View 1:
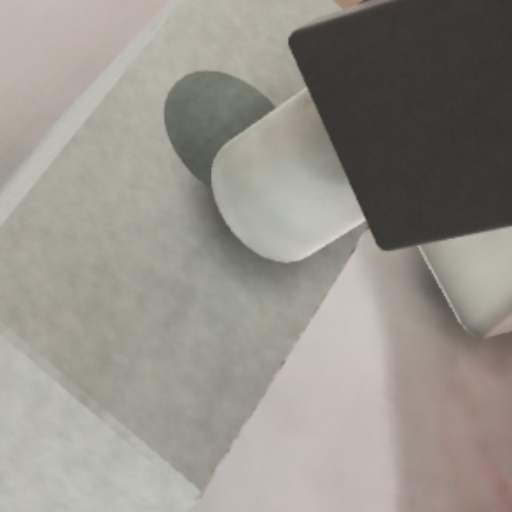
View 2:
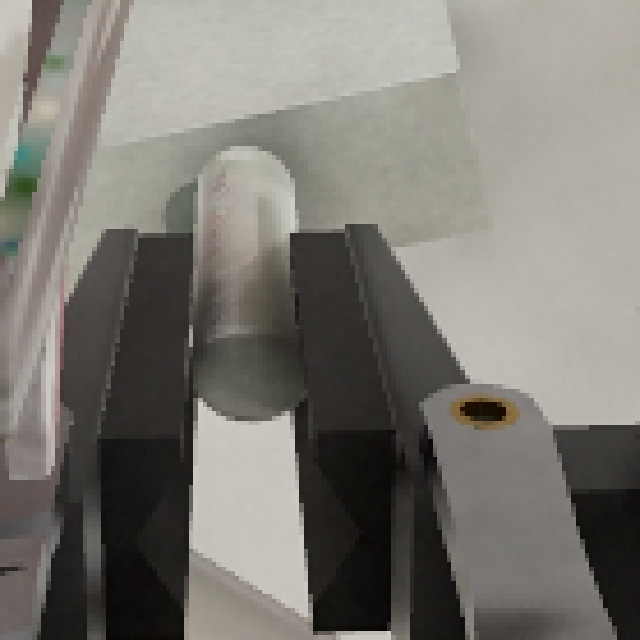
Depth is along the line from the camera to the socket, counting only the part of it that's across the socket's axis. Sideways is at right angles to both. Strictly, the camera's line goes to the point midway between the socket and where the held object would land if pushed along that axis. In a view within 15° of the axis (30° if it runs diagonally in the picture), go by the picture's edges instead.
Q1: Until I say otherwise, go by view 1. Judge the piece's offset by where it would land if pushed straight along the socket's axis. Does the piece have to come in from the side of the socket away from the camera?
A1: No

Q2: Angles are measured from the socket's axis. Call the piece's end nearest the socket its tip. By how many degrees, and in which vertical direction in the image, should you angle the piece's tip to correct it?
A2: 7° down

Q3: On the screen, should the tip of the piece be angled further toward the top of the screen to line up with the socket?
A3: No

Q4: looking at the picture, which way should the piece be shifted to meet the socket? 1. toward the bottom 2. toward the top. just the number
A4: 2

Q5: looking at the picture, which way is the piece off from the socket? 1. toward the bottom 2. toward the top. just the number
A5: 1
